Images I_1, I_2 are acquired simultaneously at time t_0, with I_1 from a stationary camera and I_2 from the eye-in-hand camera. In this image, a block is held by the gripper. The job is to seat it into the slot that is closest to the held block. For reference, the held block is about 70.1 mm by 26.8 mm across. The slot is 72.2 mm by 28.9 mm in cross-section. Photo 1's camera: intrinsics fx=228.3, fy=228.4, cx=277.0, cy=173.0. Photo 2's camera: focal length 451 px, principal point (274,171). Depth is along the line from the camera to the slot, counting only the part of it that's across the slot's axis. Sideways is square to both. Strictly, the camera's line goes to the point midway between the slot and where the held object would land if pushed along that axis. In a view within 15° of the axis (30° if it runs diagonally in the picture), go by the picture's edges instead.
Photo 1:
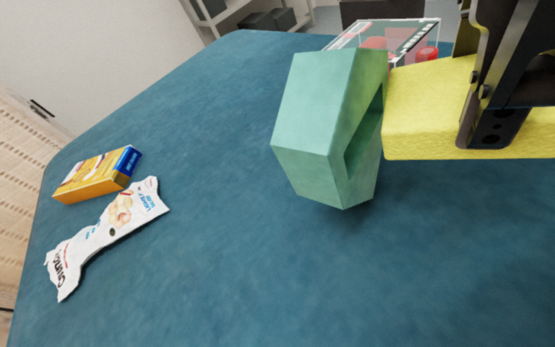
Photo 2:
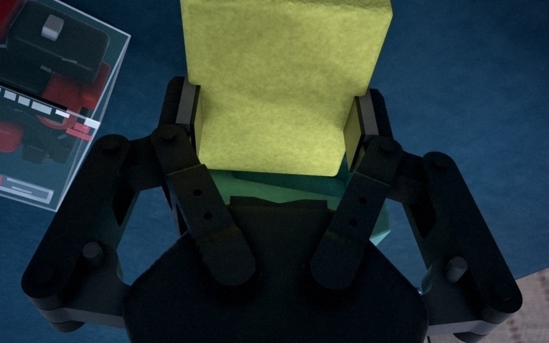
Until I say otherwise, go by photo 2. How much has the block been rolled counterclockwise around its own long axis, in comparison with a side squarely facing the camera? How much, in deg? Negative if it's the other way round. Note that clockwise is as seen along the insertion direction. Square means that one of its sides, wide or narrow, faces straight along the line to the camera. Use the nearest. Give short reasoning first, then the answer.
Across its leading end, its midline runs from (200,149) to (334,157)
Square to the camera, that would run from (201,145) to (335,161)
So it's rolled about 4° counterclockwise
=> 4

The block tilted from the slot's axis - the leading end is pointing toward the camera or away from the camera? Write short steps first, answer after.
Leading end at (268,153)
50 mm back along its center line: (276,83)
If it were straight, that would be at (300,81)
The difference has a component of 10.2 px toward the camera
At about 1.47 px/mm, that's 10.2 / 1.47 = 6.9 mm
Its rear end leans asin(6.9 / 50) = 8° that way, so its leading end points away from the camera
=> Away

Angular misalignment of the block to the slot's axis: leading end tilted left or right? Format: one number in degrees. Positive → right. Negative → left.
10

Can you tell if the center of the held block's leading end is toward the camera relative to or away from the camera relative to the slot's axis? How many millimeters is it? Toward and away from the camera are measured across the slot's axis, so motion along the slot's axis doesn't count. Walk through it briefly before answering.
Photo 2: leading end at (268,153), slot at (298,168)
Photo 1: leading end at (387,112), slot at (366,130)
Let g be the gap along the axis, d the offset away from photo 2's camera, and s the offset to the right in photo 2
s ≈ -17.8 mm
In photo 2 it looks -0.4 mm out along the axis: 0.68 g + 0.73 d + 0.04 s = -0.4
In photo 1 it looks 11.6 mm out along the axis: 0.96 g + 0.12 d - 0.26 s = 11.6
Solving: g = 8.2 mm, d = -7.2 mm
=> Toward, 7.2 mm
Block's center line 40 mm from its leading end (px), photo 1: (458,103)
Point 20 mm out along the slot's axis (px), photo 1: (397,133)
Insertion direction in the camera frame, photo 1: [-0.79, -0.22, 0.57]
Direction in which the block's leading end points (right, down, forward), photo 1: [-0.85, -0.02, 0.53]
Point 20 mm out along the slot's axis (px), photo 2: (311,145)
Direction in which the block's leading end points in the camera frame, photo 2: [-0.08, 0.56, 0.82]
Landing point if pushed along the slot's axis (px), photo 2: (264,162)
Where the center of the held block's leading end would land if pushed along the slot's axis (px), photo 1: (375,111)

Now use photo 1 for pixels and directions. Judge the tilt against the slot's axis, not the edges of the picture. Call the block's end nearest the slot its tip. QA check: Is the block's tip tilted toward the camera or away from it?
The tip is tilted 6° toward the camera.

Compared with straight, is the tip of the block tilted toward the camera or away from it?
The tip is tilted 6° toward the camera.
